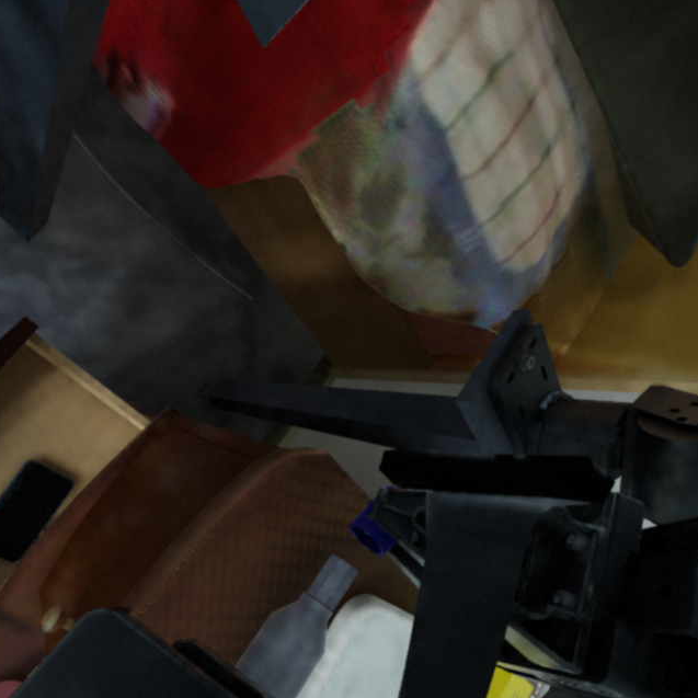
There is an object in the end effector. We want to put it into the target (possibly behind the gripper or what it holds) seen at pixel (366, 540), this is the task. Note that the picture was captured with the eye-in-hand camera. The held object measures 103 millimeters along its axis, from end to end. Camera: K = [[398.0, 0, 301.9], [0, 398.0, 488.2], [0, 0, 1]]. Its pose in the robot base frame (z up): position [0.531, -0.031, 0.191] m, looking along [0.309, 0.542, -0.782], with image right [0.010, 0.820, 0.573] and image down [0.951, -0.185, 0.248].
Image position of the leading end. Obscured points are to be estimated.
(344, 563)
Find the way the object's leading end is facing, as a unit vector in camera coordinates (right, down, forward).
[0.57, -0.79, 0.23]
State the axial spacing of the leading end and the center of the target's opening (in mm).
10.9 mm
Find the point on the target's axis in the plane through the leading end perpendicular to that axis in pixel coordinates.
(348, 560)
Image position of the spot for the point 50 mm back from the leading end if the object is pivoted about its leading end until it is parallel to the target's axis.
(257, 658)
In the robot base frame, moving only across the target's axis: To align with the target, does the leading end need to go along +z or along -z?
+z
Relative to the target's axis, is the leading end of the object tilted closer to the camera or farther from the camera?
Closer
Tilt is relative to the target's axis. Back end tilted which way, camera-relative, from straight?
Away from the camera.
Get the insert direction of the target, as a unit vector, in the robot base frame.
[-0.56, 0.83, 0.04]
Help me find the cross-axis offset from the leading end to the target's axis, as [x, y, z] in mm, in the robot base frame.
[-6.2, -4.5, 7.1]
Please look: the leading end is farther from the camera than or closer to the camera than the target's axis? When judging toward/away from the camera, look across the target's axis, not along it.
Farther
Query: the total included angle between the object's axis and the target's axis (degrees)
9.7°
